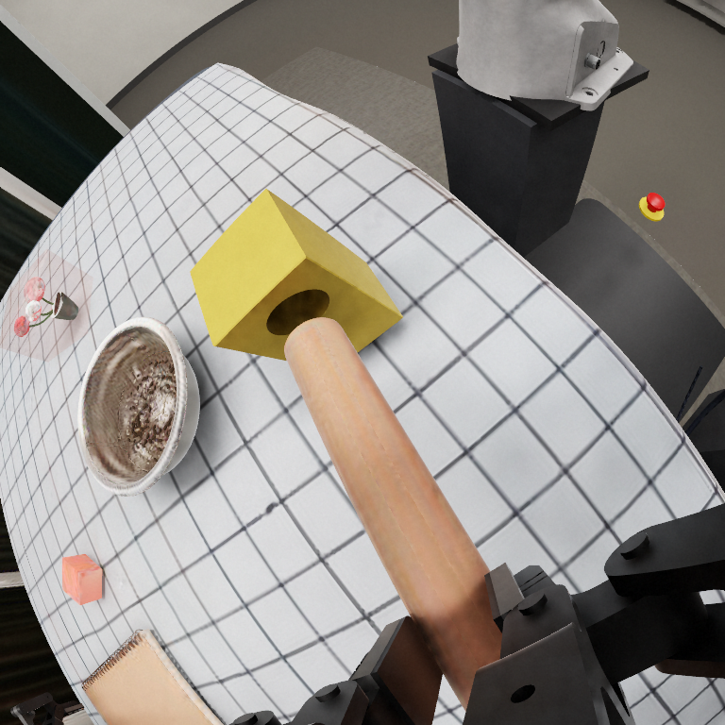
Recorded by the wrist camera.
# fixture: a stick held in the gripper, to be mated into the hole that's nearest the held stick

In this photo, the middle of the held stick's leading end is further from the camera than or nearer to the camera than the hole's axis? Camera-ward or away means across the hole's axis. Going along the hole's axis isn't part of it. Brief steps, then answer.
Leading end at (311, 338), hole at (298, 313)
Gap along the axis ≈ 18.2 mm
Pushed straight in, it lands at (294, 306)
Its miss has a component of 7.5 px nearer to the camera
Scale that way ≈ 1.17 px/mm
Offset = 7.5 / 1.17 = 6.4 mm
Answer: Nearer
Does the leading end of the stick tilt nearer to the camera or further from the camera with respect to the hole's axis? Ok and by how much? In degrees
15° further
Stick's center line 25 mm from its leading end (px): (332, 380)
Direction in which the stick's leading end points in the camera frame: [-0.42, -0.70, 0.58]
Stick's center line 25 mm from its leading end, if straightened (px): (336, 387)
